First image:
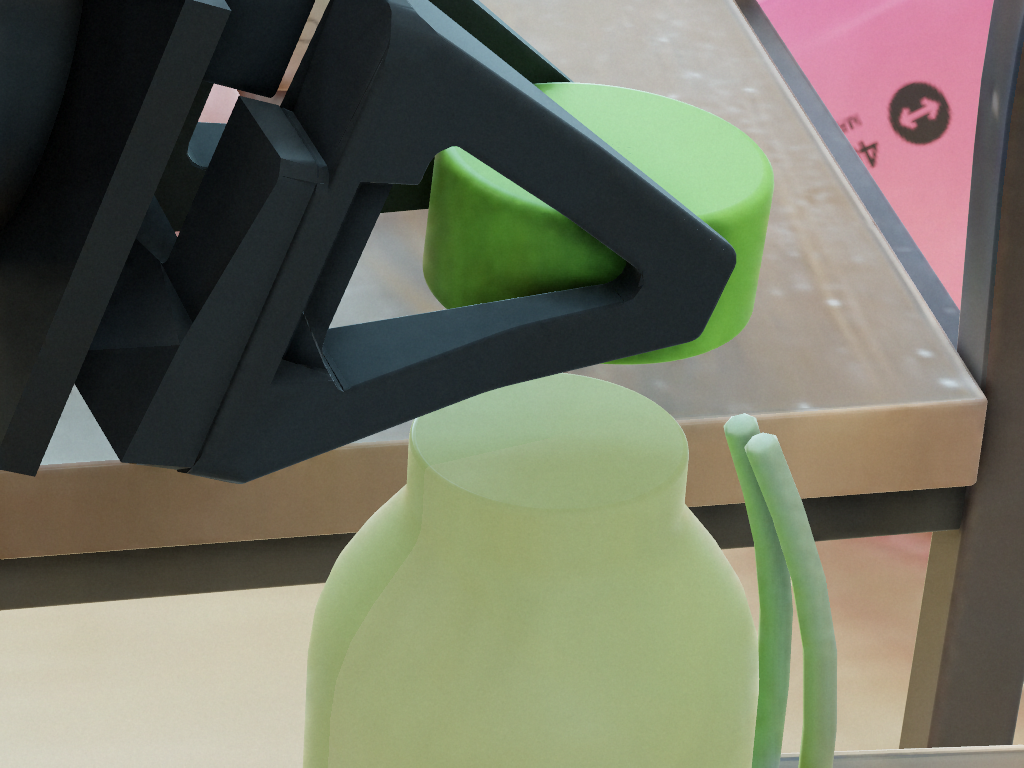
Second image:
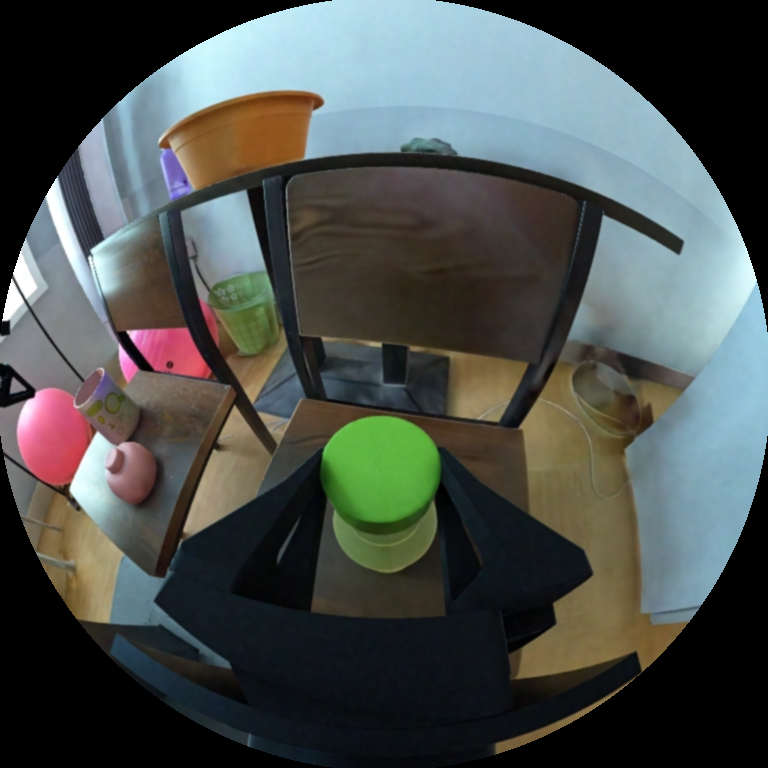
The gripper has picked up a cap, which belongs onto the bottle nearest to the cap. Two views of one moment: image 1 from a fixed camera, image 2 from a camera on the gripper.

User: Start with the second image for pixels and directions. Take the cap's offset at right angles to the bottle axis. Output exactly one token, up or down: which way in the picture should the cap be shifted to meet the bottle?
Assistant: down

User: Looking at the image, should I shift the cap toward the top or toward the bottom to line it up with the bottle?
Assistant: Shift it toward the bottom of the image.

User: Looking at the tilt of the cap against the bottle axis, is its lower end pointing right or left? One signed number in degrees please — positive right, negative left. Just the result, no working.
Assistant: 0

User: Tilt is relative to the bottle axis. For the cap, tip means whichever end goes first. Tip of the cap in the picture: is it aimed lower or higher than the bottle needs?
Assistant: lower

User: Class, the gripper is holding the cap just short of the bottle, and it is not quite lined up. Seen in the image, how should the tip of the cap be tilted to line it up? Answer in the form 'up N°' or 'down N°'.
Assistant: up 4°
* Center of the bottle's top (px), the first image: [549, 437]
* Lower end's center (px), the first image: [587, 286]
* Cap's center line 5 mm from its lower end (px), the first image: [592, 256]
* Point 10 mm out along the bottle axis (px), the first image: [553, 378]
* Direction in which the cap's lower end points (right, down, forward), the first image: [-0.12, 0.87, 0.47]
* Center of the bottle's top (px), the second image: [383, 506]
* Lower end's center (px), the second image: [381, 484]
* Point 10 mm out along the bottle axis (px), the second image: [383, 502]
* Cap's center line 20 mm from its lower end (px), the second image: [380, 465]
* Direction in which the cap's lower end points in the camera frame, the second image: [0.02, 0.70, 0.72]
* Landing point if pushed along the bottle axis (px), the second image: [382, 498]
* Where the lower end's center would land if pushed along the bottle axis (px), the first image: [577, 431]
